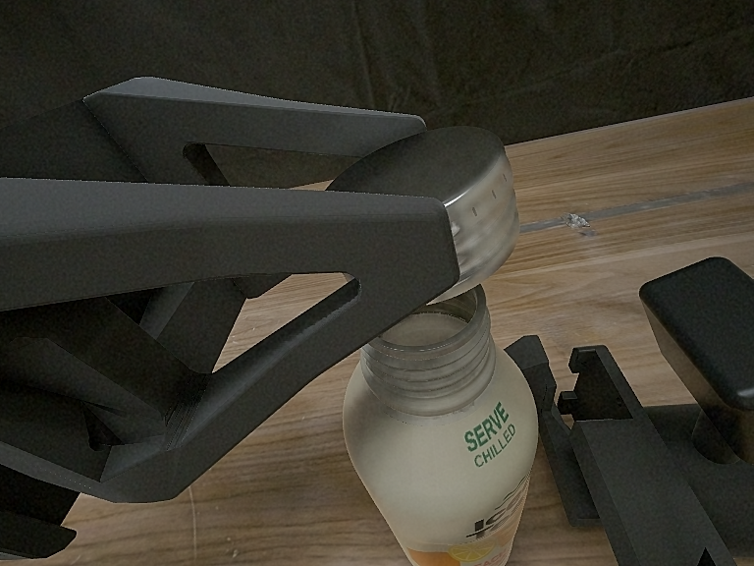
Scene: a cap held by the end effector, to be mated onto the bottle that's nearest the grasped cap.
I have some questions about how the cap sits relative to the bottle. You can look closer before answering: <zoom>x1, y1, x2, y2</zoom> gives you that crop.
<zoom>290, 80, 610, 400</zoom>
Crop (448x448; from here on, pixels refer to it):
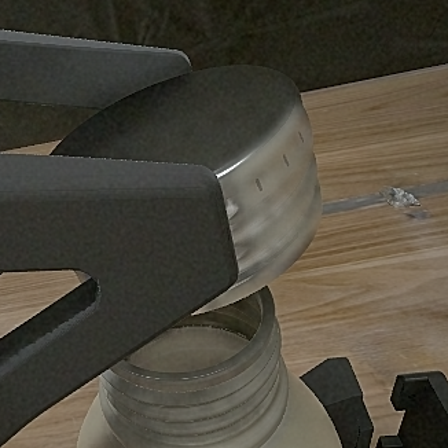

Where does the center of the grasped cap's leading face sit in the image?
[190, 226]

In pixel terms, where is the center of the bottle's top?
[178, 306]

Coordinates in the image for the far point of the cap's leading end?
[179, 168]

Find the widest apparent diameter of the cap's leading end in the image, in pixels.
254 px

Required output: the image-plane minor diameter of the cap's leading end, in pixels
144 px

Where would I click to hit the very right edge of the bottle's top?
[273, 293]

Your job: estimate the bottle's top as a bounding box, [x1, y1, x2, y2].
[88, 250, 275, 381]

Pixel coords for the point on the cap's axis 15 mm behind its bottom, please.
[159, 142]

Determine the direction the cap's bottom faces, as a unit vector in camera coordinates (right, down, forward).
[0.37, 0.70, 0.61]

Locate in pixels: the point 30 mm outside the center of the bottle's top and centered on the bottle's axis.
[153, 151]

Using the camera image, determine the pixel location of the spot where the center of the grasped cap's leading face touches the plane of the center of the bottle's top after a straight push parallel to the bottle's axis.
[199, 301]

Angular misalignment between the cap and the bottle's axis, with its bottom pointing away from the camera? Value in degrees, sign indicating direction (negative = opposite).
1

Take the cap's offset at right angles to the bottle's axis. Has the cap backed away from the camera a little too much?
Yes

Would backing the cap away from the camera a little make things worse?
Yes
